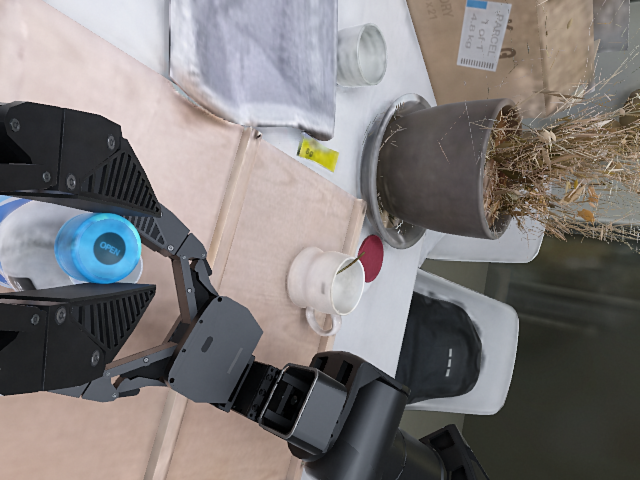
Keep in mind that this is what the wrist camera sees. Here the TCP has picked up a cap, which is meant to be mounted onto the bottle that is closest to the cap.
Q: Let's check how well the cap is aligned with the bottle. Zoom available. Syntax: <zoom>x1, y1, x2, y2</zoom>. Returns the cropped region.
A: <zoom>0, 150, 240, 390</zoom>
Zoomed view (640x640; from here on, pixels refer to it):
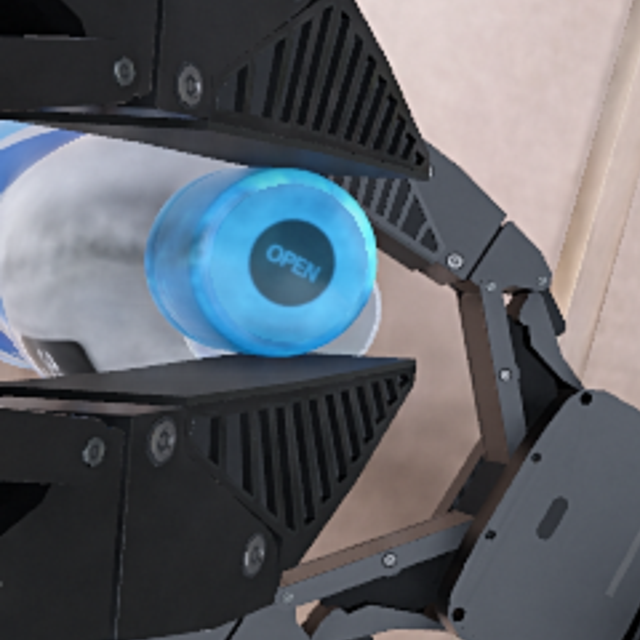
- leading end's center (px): (242, 259)
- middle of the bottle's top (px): (318, 315)
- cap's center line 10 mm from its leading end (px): (271, 261)
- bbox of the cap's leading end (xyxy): [143, 167, 330, 351]
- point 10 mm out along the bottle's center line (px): (348, 325)
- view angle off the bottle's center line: 31°
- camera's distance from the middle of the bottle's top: 23.8 cm
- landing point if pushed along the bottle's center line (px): (230, 255)
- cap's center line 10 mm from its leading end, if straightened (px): (272, 267)
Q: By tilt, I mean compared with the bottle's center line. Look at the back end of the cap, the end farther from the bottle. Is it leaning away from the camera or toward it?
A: Toward it
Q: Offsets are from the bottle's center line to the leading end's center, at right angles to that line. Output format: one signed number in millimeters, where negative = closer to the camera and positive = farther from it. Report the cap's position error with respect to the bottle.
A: -19.1
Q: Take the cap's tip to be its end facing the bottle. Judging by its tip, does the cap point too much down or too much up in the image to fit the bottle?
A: down
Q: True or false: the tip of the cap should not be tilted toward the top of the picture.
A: False
